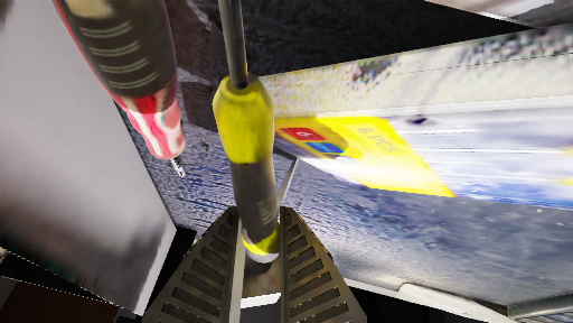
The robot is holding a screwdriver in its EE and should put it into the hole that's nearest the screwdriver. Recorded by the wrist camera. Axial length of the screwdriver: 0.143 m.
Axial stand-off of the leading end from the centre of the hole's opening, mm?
Unclear from nearly end-on: roughly 3 to 19 mm. A side view would help.
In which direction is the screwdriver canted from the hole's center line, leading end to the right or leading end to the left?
Right
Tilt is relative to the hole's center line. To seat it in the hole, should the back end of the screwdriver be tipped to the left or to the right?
right
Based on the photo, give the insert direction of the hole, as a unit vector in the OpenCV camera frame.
[-0.11, 0.49, 0.86]
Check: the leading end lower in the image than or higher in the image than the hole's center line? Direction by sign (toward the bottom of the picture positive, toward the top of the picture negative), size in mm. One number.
-2.4
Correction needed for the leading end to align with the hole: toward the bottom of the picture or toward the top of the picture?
Down
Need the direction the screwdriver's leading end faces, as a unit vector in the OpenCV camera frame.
[-0.02, 0.52, 0.86]
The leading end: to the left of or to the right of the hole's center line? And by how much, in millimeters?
3.6 mm right
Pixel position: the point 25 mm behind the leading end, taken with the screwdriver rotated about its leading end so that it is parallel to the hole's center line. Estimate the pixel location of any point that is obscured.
(266, 227)
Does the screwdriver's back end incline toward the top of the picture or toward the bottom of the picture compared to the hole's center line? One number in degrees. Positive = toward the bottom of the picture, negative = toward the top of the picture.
-1
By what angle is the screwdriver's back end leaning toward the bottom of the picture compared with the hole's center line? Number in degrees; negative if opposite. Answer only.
-1
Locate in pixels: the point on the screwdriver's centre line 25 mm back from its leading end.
(260, 225)
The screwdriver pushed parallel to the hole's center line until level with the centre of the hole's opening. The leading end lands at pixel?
(262, 250)
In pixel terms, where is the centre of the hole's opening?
(253, 255)
